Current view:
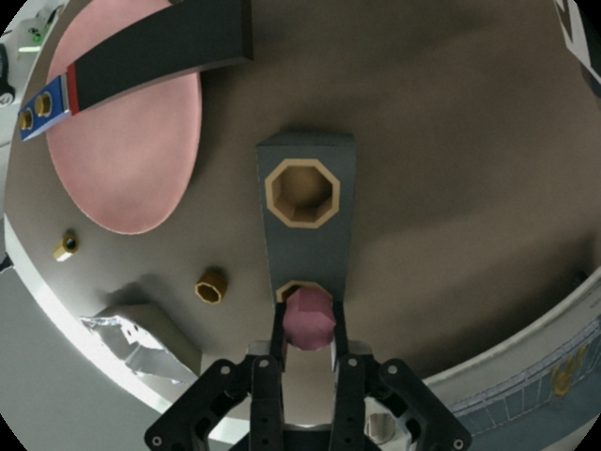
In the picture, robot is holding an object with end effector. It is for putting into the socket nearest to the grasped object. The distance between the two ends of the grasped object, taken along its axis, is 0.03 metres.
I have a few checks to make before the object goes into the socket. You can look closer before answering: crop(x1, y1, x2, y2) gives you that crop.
crop(270, 260, 390, 380)
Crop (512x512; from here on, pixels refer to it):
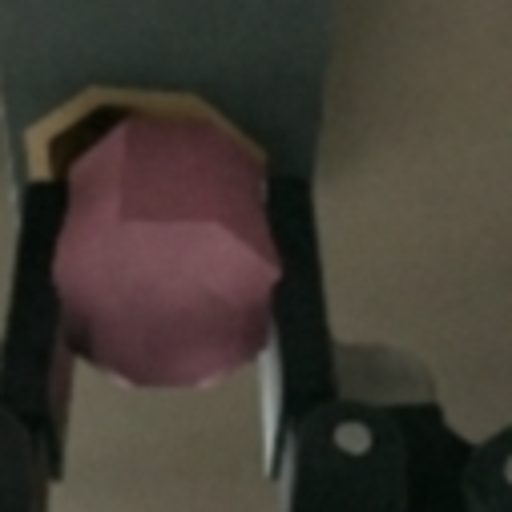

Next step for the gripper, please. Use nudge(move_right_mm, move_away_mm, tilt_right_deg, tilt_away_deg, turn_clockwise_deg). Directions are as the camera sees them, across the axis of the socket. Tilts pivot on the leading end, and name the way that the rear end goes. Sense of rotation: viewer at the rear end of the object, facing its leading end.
nudge(-3.9, 2.5, -5, 15, 0)
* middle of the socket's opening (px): (145, 177)
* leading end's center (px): (167, 199)
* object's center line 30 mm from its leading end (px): (166, 336)
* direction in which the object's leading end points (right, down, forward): [0.04, -0.26, 0.96]
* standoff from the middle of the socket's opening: 5.9 mm
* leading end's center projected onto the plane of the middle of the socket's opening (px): (172, 171)
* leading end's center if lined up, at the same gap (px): (139, 206)
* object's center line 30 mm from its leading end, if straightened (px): (137, 371)
